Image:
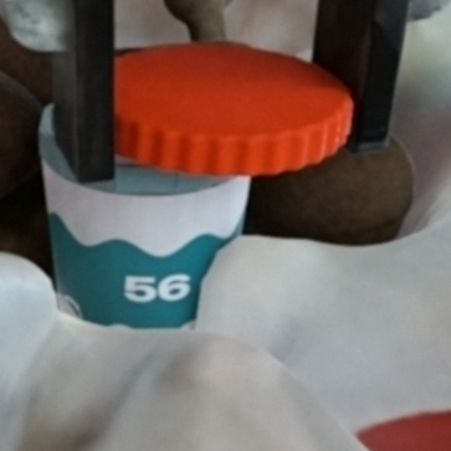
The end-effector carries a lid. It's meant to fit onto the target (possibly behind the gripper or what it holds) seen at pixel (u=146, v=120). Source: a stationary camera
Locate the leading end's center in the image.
(213, 121)
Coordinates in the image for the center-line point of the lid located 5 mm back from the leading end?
(214, 98)
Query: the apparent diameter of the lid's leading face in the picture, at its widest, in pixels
265
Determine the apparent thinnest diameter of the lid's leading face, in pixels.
102
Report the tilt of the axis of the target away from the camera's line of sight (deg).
66
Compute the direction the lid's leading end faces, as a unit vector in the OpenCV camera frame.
[0.02, 0.90, 0.43]
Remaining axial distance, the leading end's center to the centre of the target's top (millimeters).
4.2 mm
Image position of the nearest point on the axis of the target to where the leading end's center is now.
(147, 101)
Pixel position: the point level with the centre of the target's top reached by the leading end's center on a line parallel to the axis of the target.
(212, 140)
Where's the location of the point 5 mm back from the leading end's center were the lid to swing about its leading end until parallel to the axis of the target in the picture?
(214, 98)
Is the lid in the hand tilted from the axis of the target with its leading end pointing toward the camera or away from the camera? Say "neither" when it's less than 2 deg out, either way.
neither
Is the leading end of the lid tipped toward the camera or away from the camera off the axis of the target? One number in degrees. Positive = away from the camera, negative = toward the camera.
-1
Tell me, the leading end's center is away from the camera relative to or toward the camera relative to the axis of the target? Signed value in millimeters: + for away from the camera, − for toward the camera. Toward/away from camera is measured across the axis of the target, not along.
-9.4
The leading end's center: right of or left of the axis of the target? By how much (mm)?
13.5 mm right
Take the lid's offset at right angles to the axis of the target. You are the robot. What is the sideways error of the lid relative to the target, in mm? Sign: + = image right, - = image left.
+13.5 mm
